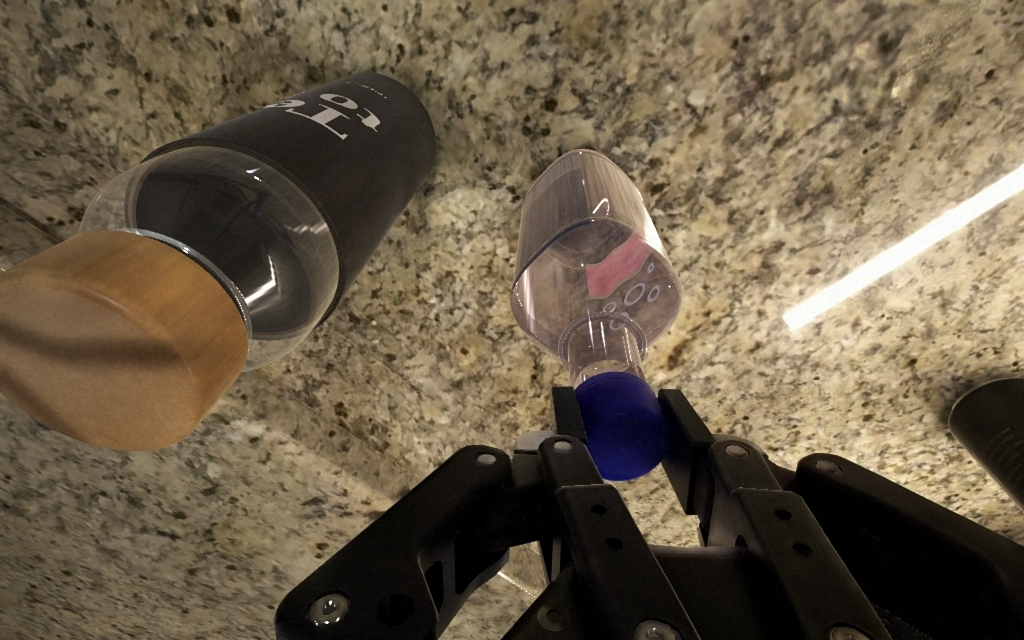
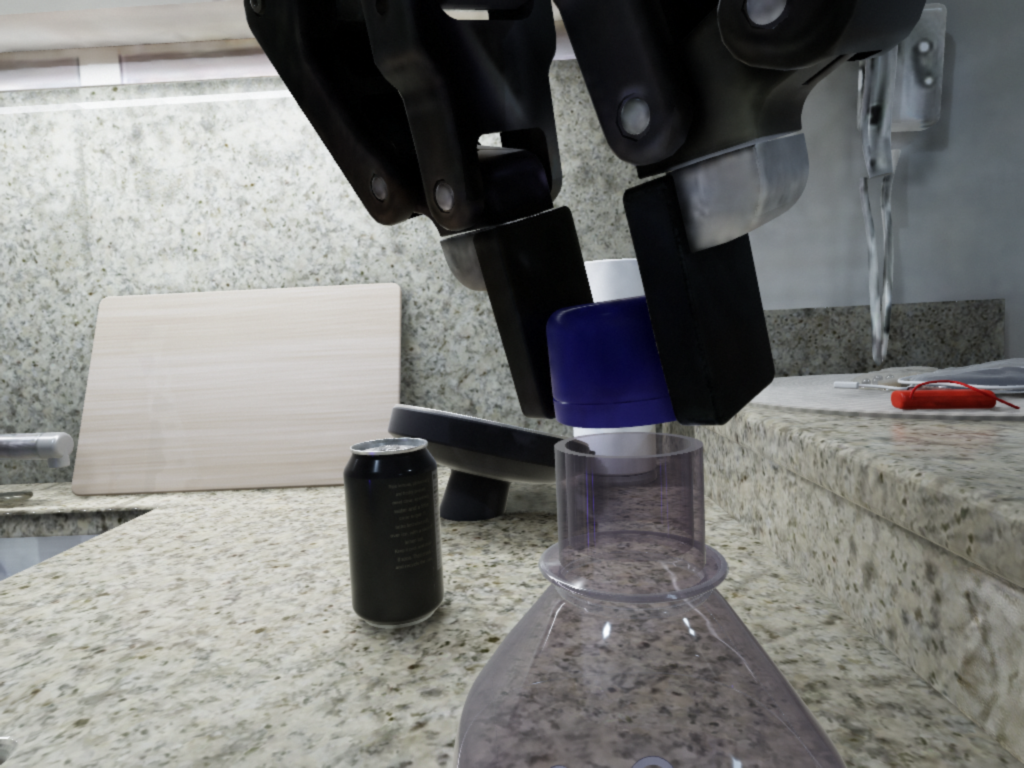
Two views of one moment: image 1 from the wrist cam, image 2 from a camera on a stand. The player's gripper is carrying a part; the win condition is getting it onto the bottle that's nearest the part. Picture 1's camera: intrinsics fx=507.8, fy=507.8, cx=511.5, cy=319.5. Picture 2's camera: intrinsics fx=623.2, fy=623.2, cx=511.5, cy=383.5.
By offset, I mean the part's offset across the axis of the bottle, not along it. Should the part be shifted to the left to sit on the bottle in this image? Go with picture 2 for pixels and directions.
Yes

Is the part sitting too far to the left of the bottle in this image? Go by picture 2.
No

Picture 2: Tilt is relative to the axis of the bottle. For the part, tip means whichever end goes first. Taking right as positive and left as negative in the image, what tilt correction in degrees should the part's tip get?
-5°

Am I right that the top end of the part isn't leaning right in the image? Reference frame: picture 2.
Yes

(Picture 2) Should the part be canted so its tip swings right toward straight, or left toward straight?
Left

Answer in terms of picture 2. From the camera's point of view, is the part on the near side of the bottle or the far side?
The far side.

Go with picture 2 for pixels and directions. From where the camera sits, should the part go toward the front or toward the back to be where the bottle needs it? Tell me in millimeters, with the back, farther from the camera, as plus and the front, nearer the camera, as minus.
-5.4 mm

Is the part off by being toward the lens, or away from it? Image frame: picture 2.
Away from the lens, 5.4 mm.

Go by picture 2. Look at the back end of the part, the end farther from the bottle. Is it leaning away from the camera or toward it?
Toward it

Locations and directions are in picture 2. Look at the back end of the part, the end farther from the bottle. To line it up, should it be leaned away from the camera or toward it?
Away

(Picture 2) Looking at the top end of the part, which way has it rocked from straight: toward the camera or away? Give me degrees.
Toward the camera, 4°
